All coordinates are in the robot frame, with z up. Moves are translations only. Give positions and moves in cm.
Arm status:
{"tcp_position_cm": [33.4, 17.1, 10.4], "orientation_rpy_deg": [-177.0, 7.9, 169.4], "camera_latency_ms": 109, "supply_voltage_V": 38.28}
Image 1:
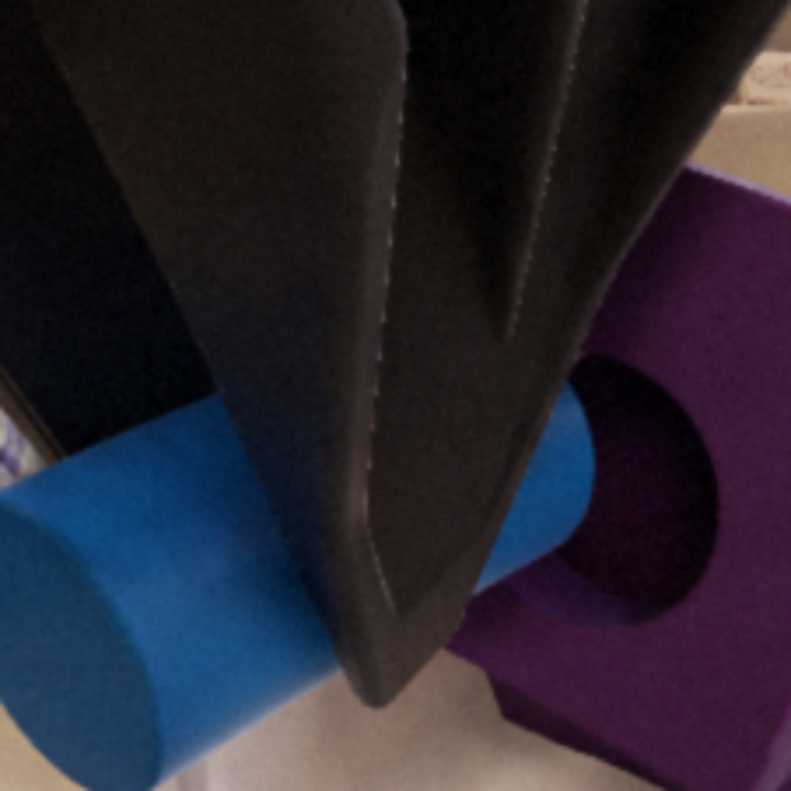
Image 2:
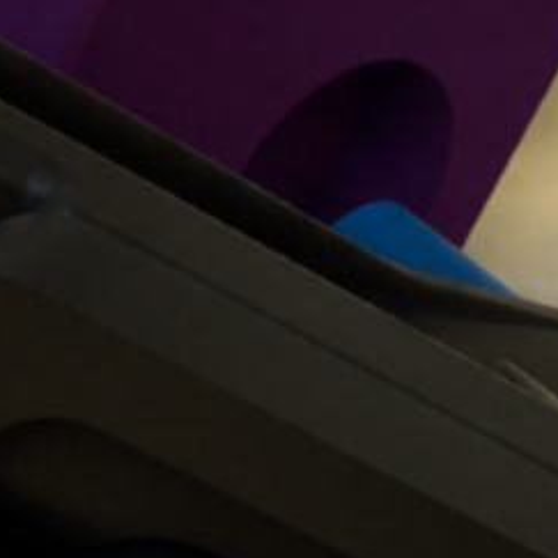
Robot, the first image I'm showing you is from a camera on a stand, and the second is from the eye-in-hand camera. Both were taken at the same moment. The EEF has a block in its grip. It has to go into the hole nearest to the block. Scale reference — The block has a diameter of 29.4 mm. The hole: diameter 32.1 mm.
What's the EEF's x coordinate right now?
33.4
